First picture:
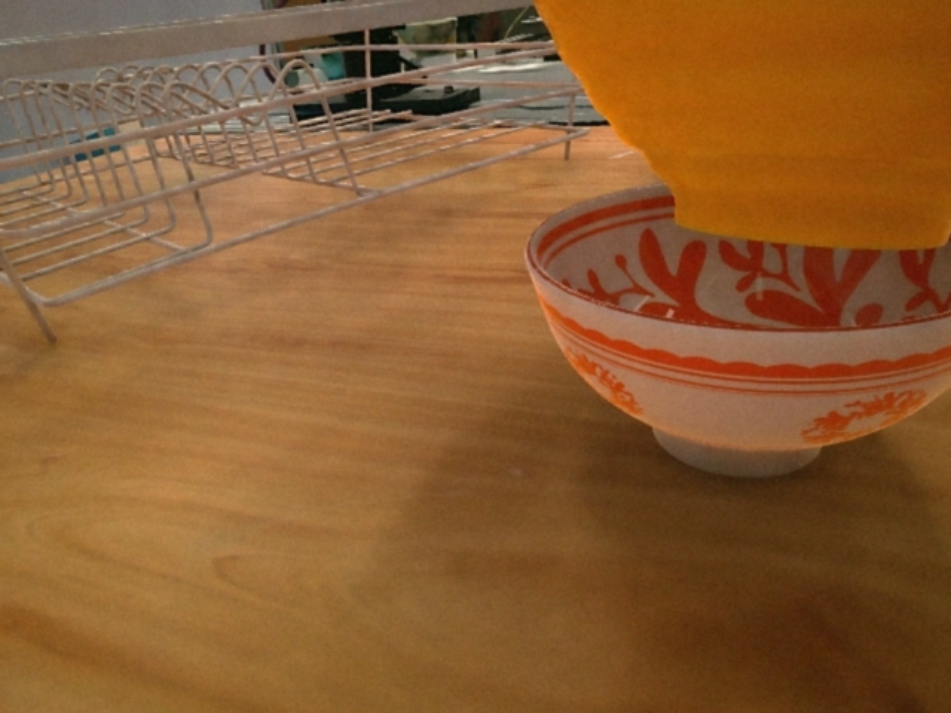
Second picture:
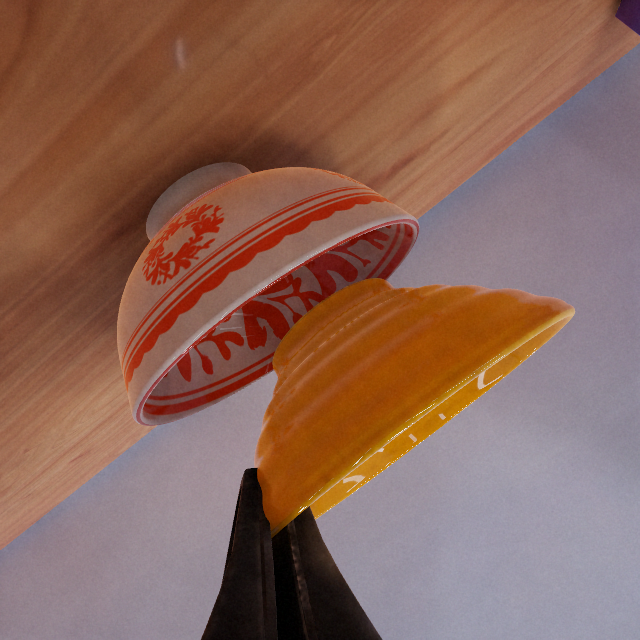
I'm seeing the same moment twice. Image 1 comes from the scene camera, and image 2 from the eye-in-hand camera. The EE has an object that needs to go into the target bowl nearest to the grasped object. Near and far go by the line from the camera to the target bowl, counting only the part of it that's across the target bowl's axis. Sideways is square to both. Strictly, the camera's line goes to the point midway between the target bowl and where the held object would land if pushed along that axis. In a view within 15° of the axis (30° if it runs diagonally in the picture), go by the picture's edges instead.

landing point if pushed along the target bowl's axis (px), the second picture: (323, 315)
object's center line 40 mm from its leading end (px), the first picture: (835, 37)
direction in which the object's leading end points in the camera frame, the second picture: [-0.56, -0.74, 0.39]
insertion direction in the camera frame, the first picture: [0.09, 0.88, 0.46]
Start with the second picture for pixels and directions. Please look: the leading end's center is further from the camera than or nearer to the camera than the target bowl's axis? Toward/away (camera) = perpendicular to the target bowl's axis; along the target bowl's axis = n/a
further
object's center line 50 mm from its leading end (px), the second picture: (416, 437)
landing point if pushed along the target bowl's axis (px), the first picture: (798, 258)
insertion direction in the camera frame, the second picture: [-0.58, -0.79, 0.18]
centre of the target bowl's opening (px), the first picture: (752, 234)
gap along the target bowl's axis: 6.7 mm
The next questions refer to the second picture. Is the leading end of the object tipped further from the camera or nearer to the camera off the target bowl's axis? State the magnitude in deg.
further, 12 degrees
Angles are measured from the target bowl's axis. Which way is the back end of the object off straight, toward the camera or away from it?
Toward the camera, by 12°.
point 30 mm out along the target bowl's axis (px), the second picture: (339, 400)
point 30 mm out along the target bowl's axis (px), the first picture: (763, 110)
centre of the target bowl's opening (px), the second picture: (290, 331)
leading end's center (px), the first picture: (801, 230)
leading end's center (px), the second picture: (333, 329)
